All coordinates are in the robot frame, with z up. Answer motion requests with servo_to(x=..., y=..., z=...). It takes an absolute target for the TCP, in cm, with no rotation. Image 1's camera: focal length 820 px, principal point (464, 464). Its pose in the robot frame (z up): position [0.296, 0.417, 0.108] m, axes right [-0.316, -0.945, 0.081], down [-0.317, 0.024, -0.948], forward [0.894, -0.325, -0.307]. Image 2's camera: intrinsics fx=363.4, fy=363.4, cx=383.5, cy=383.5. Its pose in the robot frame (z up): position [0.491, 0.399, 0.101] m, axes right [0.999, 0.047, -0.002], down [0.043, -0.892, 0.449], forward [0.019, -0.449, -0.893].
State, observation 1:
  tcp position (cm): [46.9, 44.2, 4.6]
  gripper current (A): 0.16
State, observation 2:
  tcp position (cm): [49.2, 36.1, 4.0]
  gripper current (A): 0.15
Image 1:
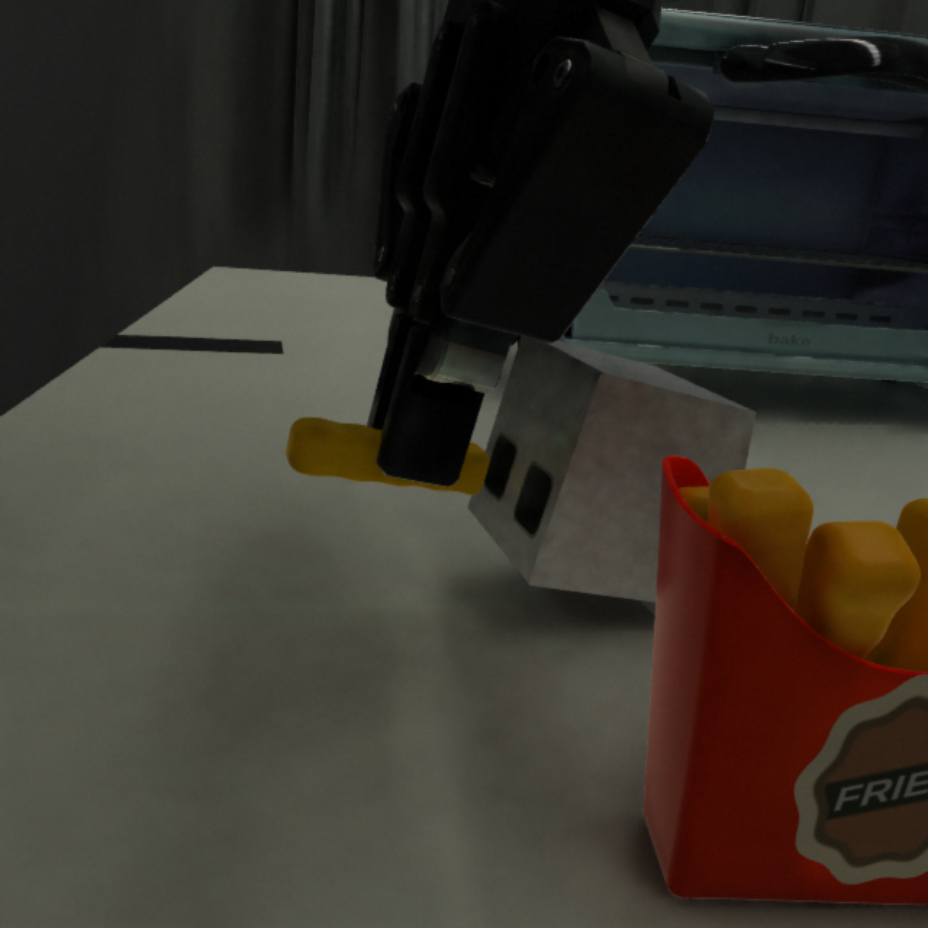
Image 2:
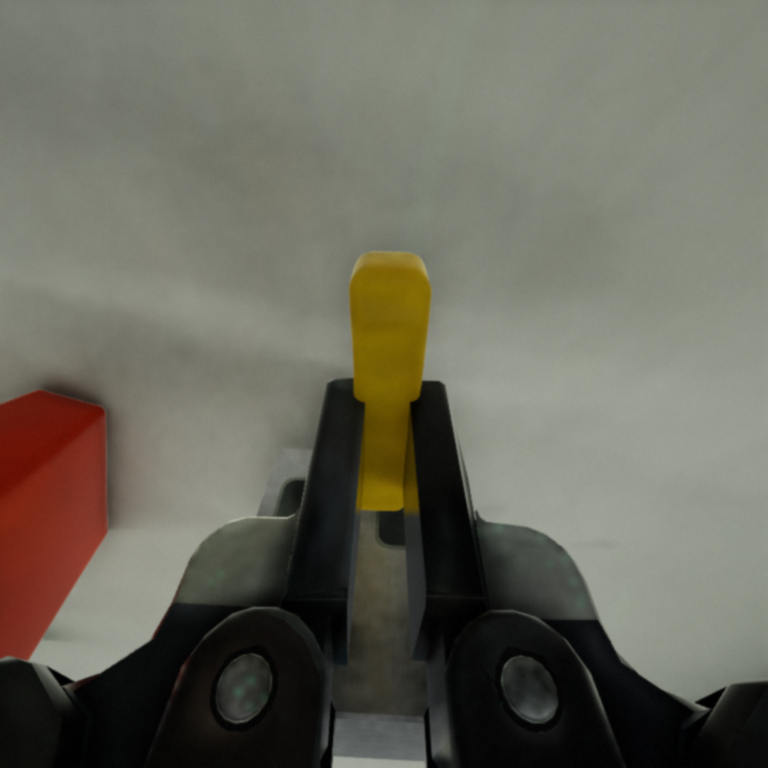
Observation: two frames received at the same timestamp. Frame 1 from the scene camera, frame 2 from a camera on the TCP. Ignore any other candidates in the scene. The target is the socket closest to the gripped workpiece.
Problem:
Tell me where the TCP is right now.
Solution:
[49.2, 36.1, 4.0]
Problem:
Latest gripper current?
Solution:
0.15 A
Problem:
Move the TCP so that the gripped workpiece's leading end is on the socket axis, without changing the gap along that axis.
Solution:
servo_to(x=49.9, y=36.1, z=4.0)
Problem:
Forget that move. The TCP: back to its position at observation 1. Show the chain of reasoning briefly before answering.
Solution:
Now at [49.2, 36.1, 4.0]
Move by [-2.3, 8.1, 0.6]
x: 49.2 - 2.3 = 46.9
y: 36.1 + 8.1 = 44.2
z: 4.0 + 0.6 = 4.6
=> servo_to(x=46.9, y=44.2, z=4.6)
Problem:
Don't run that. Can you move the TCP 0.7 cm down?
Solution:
servo_to(x=49.2, y=36.1, z=3.3)
